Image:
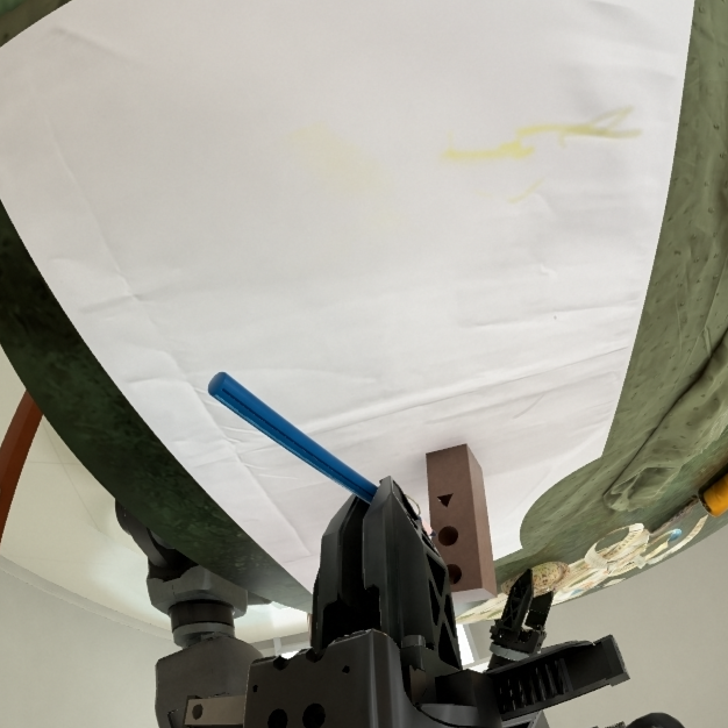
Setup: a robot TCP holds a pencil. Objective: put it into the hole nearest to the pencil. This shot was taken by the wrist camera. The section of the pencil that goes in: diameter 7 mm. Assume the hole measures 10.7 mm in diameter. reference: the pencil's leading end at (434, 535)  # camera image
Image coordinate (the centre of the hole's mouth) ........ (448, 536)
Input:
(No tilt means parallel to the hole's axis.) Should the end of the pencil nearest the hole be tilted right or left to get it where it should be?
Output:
left

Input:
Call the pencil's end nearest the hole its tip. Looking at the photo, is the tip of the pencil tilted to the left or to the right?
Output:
To the right.

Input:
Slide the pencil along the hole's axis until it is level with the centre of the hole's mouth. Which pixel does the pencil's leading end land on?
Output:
(444, 543)

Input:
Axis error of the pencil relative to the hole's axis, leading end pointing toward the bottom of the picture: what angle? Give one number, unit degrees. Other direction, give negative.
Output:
-1

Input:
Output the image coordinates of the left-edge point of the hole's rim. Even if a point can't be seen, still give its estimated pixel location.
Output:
(438, 537)

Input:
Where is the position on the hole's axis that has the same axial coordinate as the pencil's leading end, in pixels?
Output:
(438, 527)

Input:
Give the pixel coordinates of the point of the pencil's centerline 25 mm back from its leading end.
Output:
(411, 520)

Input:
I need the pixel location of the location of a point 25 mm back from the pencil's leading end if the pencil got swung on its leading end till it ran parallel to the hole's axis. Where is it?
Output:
(414, 518)

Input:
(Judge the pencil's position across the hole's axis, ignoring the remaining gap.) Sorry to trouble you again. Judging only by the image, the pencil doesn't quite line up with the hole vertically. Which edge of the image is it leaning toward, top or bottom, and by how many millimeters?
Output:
Bottom, 3.7 mm

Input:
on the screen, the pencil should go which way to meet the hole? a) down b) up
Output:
b
